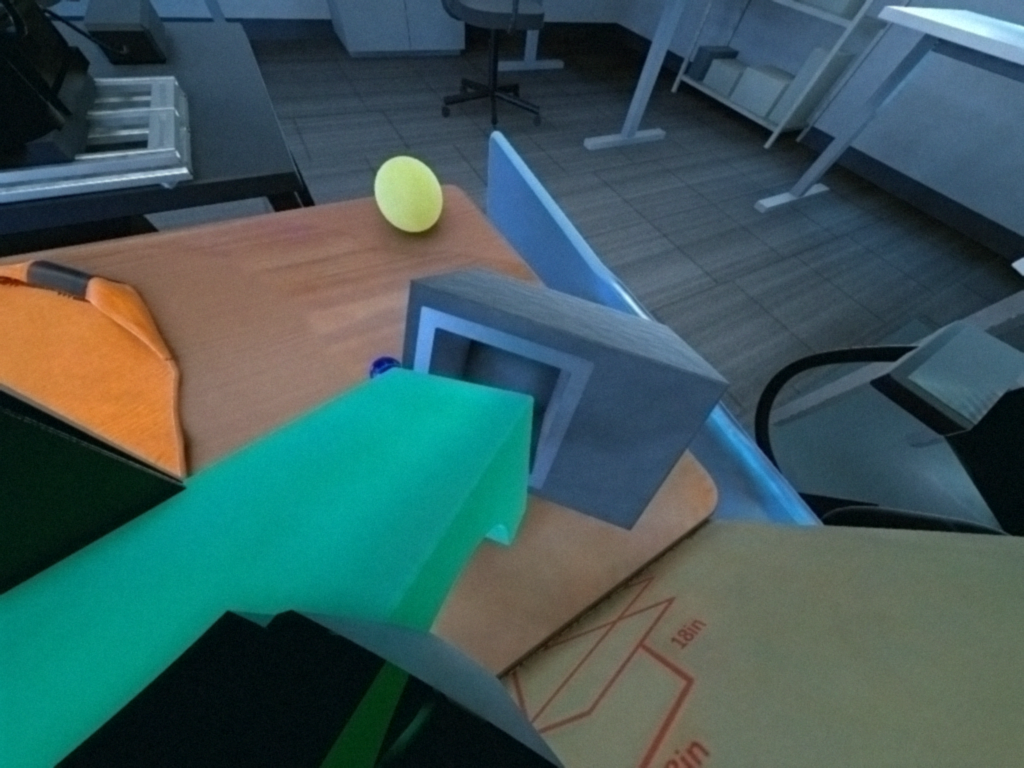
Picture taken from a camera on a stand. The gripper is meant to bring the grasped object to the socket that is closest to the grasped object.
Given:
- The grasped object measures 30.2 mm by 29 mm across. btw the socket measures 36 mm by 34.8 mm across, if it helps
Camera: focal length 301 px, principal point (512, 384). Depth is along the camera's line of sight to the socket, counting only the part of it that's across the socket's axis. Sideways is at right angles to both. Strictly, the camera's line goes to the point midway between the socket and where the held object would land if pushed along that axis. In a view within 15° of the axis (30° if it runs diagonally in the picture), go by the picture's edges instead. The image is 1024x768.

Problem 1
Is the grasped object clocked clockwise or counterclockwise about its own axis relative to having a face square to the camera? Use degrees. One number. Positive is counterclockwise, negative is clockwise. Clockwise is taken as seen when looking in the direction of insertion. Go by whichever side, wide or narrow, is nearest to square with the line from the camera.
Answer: 34
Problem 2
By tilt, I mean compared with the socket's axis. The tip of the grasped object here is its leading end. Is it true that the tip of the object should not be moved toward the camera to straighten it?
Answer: Yes
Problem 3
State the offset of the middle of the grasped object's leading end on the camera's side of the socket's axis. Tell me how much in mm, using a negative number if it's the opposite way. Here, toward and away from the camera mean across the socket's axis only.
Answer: 2.2
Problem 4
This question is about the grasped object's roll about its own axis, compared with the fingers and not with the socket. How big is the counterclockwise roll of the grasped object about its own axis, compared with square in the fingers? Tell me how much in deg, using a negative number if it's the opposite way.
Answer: 8
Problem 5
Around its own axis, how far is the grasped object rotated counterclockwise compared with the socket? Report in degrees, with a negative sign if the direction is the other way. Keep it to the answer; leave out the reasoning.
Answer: 13
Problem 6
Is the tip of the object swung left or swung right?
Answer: It's swung right.
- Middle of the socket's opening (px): (487, 406)
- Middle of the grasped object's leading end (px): (462, 438)
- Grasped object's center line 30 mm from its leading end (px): (349, 569)
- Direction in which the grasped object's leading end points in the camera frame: [0.36, -0.42, 0.83]
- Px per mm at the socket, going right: 3.7
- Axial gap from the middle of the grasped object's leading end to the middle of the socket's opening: 19.0 mm
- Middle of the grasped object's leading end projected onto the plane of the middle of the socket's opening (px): (487, 398)
